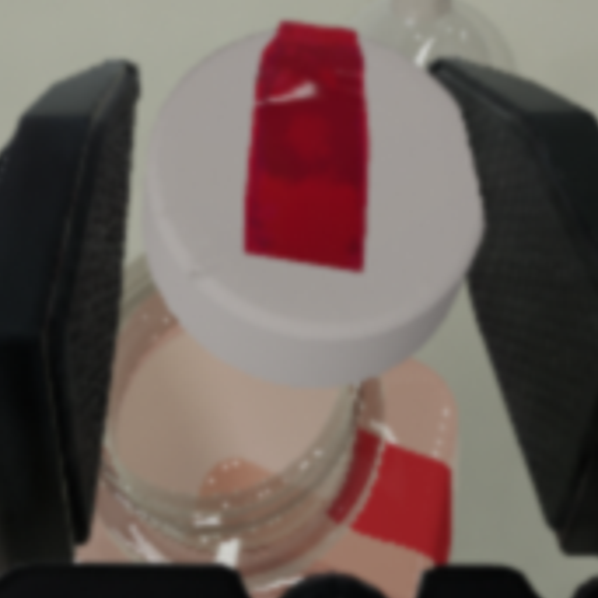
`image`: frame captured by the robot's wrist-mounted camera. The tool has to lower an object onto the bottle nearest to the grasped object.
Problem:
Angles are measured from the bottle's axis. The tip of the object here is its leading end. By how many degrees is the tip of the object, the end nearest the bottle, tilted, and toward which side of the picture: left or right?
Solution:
7.3° to the left
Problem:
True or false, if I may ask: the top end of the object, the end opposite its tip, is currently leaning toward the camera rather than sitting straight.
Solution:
True
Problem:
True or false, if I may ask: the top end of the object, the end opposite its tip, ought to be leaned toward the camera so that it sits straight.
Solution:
False
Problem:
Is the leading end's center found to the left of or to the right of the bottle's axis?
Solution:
Right
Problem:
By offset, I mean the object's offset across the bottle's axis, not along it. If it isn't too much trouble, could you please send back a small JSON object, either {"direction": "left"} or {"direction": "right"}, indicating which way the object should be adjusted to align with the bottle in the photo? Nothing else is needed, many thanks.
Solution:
{"direction": "left"}
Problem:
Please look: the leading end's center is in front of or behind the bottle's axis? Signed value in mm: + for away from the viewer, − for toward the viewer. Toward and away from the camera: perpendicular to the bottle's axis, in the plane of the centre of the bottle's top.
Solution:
8.7
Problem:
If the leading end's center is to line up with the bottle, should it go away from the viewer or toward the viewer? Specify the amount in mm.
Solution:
8.7 mm toward
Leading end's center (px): (304, 213)
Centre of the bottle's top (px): (212, 348)
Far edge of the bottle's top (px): (195, 228)
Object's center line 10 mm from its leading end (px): (313, 176)
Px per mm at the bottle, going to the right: 8.2
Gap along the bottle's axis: 10.2 mm
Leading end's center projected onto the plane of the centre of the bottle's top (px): (311, 260)
